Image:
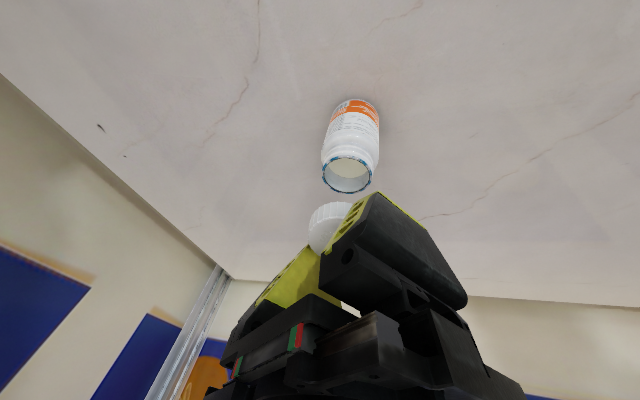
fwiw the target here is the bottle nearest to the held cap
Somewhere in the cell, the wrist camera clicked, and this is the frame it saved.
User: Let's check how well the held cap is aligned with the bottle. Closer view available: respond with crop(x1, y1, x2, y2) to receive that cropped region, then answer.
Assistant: crop(270, 110, 430, 270)
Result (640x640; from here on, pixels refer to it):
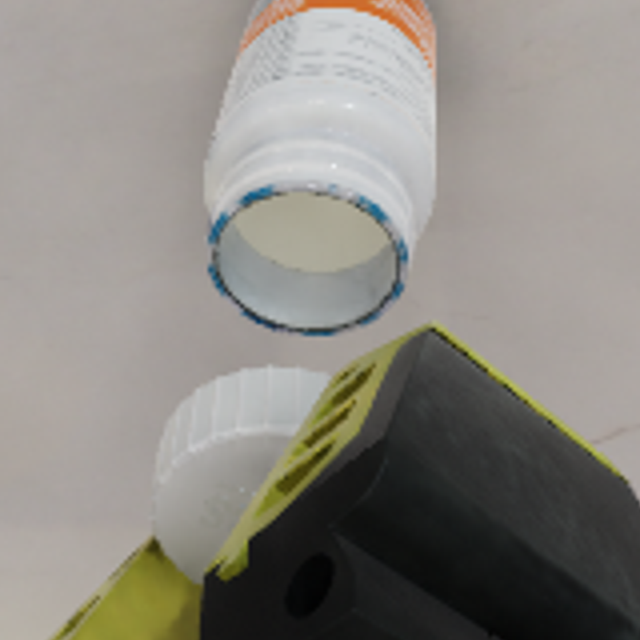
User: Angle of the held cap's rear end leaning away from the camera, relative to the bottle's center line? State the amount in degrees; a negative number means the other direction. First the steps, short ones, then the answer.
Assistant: Leading end at [280, 462]
10 mm back along its center line: [278, 503]
If it were straight, that would be at [272, 510]
The difference has a component of 6.6 px towards the camera
At about 3.38 px/mm, that's 6.6 / 3.38 = 2.0 mm
Its rear end leans asin(2.0 / 10) = 12° that way, so its leading end points away from the camera
So: -12
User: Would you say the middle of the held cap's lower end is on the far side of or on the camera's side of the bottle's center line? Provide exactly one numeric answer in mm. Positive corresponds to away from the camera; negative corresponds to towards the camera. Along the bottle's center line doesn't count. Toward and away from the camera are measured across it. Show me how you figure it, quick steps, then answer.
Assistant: Leading end at [280, 462], bottle at [304, 267]
Gap along the axis ≈ 26.9 mm
Pushed straight on, it lands at [297, 350]
Its miss has a component of 83.2 px away from the camera
Scale that way ≈ 3.9 px/mm
Offset = 83.2 / 3.9 = 21.3 mm
So: +21.3
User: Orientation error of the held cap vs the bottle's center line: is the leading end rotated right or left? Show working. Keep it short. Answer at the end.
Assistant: Leading end at [280, 462]
10 mm back along its center line: [278, 503]
If it were straight, that would be at [272, 510]
The difference has a component of 4.4 px right
At about 6.1 px/mm, that's 4.4 / 6.1 = 0.7 mm
Its rear end leans asin(0.7 / 10) = 4° that way, so its leading end points left
So: left
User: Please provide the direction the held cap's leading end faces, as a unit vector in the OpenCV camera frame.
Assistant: [0.10, -0.59, 0.80]
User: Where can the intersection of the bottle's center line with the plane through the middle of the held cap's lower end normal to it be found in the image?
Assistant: [286, 381]
